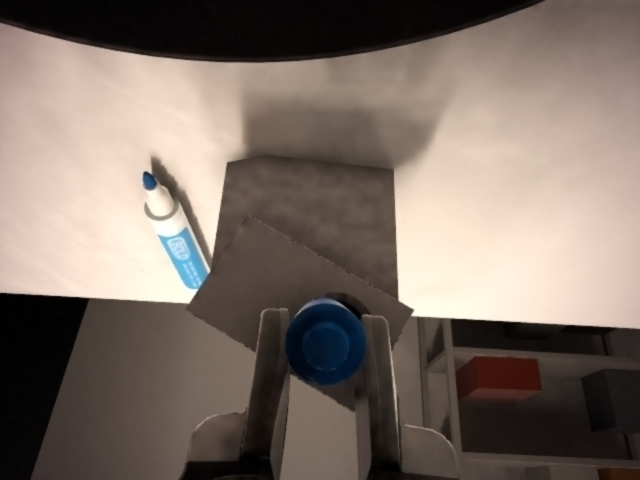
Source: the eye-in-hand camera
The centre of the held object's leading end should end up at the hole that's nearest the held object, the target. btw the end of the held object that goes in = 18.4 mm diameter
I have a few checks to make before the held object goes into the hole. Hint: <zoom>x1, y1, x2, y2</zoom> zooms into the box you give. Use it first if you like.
<zoom>240, 240, 430, 430</zoom>
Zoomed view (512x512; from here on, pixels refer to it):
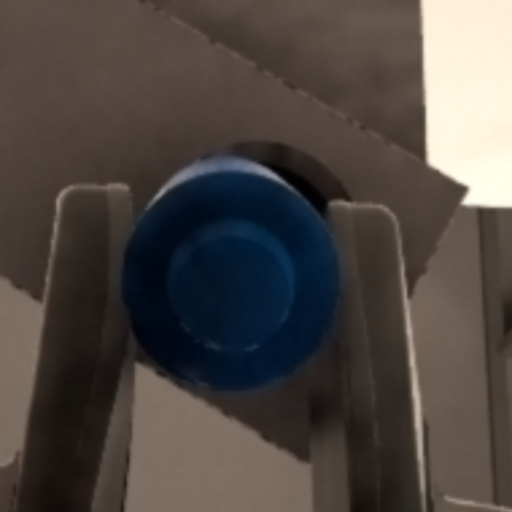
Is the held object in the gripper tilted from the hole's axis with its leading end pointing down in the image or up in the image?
Up
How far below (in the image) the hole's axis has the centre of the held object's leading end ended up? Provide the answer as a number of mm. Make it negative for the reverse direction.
0.6
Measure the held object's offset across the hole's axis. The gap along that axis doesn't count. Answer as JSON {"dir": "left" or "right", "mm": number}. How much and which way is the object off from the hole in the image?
{"dir": "left", "mm": 4.2}
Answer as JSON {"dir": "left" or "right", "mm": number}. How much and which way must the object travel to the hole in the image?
{"dir": "right", "mm": 4.2}
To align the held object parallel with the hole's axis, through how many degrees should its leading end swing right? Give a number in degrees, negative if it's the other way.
0
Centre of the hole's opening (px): [259, 243]
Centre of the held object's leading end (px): [225, 237]
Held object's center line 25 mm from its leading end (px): [231, 285]
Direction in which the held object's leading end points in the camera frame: [-0.01, 0.01, 1.00]
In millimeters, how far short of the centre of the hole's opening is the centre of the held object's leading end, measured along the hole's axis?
Can't tell exactly from nearly end-on: probably 2 to 18 mm. A look from the side would help.
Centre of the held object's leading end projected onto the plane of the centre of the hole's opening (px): [222, 248]
